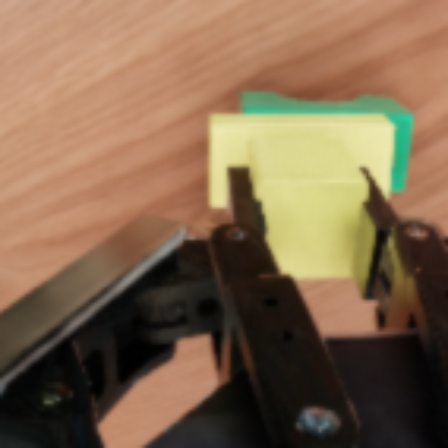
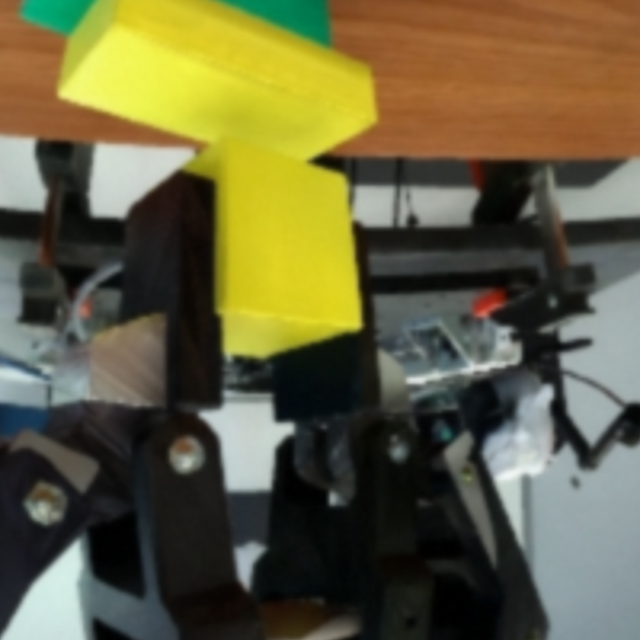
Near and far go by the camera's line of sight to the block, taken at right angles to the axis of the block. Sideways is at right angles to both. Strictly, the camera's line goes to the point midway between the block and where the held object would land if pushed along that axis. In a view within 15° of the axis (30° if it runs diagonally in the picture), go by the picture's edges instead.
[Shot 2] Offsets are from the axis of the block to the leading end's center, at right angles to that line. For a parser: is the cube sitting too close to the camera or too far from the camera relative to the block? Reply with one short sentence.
It is too far from the camera.
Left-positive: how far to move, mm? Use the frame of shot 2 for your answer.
4.5 mm
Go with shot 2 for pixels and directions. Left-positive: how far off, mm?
-4.5 mm
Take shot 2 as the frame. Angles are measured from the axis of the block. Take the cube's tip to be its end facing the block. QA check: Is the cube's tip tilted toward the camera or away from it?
The tip is tilted 4.7° away from the camera.
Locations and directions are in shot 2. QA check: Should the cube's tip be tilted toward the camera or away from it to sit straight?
The tip should be tilted 4.7° toward the camera.
